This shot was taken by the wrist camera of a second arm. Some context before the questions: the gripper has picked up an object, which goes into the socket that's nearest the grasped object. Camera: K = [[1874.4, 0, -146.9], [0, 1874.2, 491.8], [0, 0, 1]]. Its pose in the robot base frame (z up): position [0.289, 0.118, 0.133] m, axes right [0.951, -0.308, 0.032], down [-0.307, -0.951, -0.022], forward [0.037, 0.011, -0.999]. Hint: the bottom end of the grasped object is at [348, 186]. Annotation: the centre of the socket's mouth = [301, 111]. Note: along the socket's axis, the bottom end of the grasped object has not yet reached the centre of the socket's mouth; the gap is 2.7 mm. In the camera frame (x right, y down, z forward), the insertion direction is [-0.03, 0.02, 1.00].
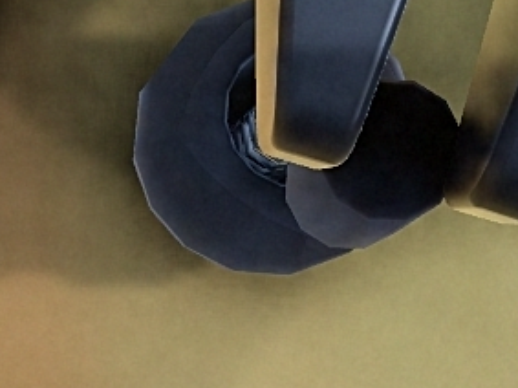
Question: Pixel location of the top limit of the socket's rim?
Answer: [301, 37]

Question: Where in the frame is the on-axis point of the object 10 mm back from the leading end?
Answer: [382, 157]

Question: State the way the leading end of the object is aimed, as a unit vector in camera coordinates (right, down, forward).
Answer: [0.08, 0.00, 1.00]

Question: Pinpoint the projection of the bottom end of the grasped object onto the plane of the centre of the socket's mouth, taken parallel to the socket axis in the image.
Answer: [335, 194]

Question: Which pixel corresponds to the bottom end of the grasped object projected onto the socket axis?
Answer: [313, 101]

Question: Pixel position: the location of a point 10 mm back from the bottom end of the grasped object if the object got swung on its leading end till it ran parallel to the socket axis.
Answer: [402, 152]

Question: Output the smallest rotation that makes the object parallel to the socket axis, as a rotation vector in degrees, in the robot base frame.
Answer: [1, 6, 0]

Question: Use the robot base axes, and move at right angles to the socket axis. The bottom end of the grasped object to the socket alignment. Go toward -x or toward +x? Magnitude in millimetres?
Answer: -x, 0.4 mm

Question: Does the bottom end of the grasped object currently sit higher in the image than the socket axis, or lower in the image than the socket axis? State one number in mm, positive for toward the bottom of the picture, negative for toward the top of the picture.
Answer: 5.1

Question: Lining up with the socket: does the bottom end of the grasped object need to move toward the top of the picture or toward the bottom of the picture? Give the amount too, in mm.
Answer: Up, 5.1 mm

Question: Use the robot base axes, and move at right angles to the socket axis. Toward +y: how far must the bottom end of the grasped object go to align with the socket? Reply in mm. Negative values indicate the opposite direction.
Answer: 5.5

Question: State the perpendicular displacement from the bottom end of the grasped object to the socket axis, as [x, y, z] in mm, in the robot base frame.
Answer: [-0.4, 5.5, 0.0]

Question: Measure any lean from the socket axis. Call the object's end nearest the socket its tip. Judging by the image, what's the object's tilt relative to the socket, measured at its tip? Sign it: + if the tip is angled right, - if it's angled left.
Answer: 6°

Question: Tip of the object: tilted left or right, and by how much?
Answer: Right by 6°
